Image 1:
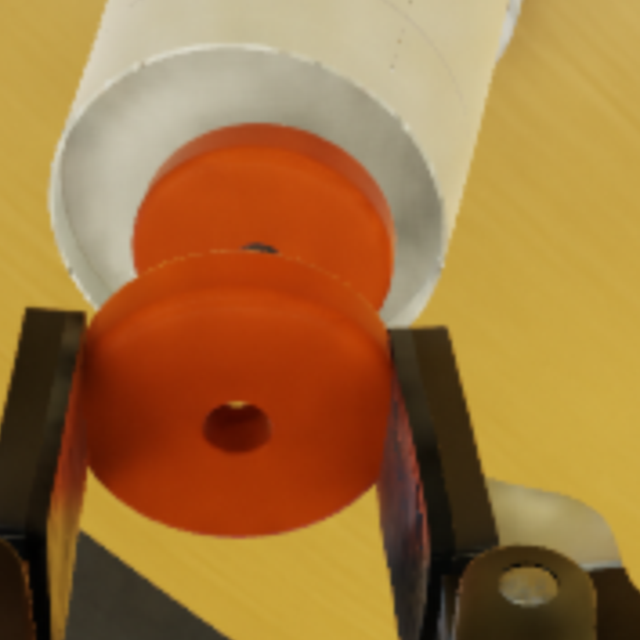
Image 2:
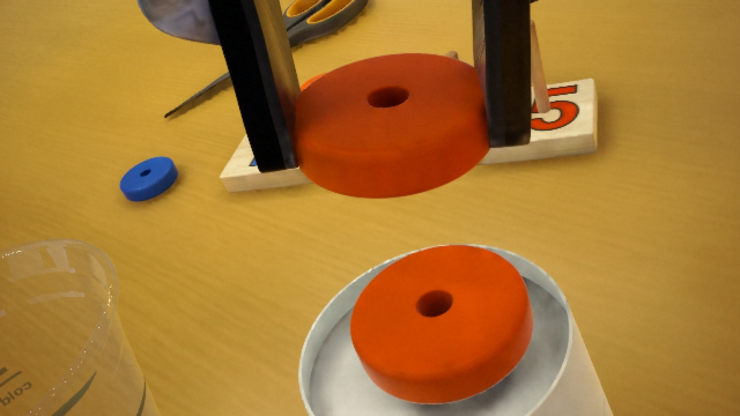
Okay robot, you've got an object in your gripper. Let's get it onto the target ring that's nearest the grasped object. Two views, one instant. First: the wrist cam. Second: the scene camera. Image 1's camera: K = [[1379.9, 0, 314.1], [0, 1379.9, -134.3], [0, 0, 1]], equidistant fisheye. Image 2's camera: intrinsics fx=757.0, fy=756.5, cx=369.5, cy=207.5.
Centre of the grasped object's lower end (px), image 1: (237,375)
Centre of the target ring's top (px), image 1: (258,267)
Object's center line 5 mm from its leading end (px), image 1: (237,402)
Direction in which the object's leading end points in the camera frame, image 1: [-0.05, -0.31, 0.95]
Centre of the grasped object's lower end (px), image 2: (394,143)
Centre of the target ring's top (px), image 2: (434,302)
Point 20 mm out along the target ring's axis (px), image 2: (407,229)
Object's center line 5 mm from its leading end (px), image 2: (391,119)
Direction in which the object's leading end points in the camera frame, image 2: [0.15, 0.80, 0.59]
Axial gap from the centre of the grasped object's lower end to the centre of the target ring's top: 34 mm
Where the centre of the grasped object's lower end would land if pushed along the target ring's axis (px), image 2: (440,274)
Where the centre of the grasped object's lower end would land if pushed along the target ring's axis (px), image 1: (275,222)
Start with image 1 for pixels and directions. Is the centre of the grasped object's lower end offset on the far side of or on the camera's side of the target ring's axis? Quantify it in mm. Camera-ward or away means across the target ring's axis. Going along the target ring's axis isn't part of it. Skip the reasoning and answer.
Camera's side, 8 mm
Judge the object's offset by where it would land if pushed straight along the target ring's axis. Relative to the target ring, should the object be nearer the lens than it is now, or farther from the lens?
Farther
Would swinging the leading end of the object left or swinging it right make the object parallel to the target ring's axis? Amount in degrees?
Right, 9°
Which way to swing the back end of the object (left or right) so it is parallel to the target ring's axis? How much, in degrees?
Left, 9°
